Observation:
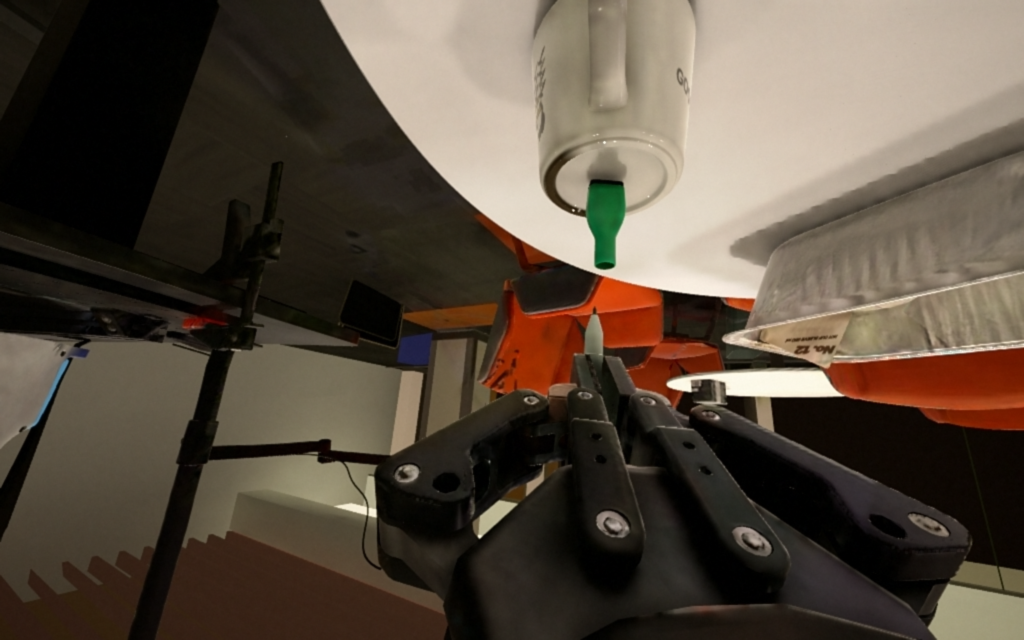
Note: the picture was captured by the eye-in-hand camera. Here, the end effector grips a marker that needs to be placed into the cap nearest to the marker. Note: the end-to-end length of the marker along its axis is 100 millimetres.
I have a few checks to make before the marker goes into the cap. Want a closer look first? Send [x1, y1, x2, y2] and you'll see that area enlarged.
[540, 210, 700, 370]
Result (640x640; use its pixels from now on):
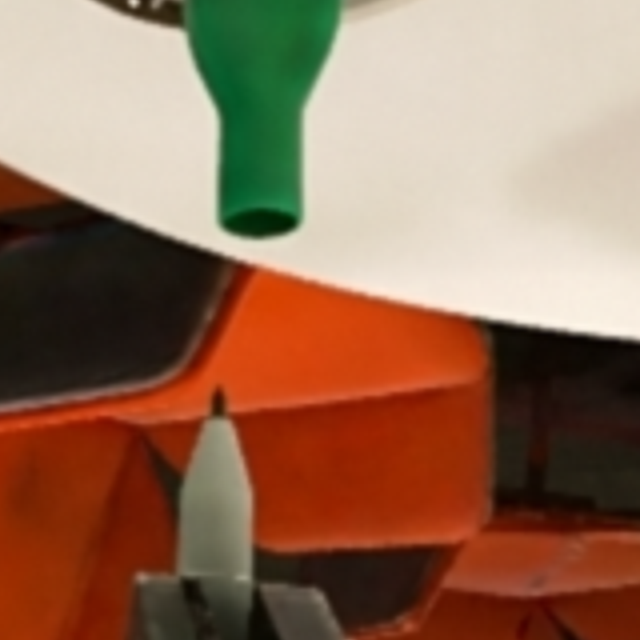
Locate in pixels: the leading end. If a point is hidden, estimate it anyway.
(219, 382)
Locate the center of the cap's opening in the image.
(260, 223)
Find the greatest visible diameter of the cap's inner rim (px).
76 px
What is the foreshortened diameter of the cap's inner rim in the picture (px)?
30 px
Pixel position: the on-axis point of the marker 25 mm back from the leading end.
(213, 584)
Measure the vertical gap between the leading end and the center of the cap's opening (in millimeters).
22.0 mm
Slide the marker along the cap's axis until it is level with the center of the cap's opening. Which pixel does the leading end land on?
(222, 216)
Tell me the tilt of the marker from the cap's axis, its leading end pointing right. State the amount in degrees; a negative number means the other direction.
0.6
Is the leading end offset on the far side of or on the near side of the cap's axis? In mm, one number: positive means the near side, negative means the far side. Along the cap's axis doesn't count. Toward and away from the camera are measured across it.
2.5
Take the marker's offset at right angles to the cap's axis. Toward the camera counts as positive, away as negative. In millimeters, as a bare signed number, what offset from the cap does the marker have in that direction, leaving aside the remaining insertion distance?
2.5
